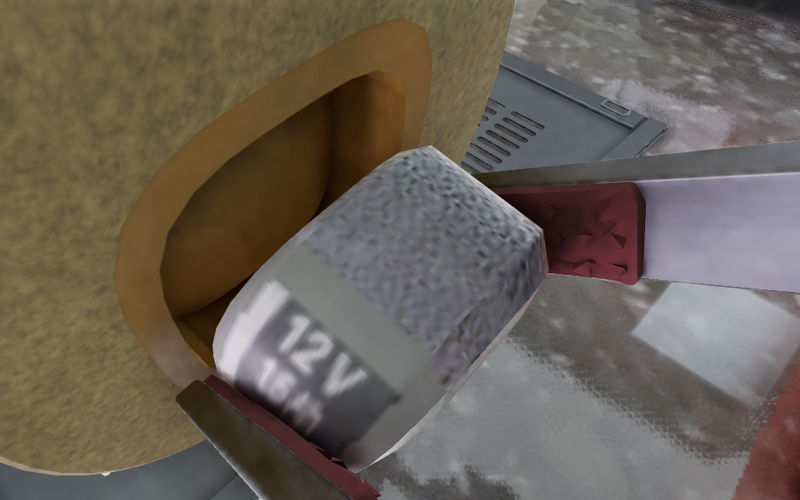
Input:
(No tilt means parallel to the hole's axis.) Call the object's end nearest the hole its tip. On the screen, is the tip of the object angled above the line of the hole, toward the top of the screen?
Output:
Yes

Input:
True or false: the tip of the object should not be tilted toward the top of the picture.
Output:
True

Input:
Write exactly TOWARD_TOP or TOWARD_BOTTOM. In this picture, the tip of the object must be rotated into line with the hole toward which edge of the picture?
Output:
TOWARD_BOTTOM

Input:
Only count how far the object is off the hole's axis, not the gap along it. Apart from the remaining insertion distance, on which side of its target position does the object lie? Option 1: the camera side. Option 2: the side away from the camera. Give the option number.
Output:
2

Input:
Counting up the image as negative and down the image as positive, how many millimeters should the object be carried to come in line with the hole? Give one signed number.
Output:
-2.9 mm

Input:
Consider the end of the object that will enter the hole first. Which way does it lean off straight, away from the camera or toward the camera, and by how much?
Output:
Toward the camera, 11.2°
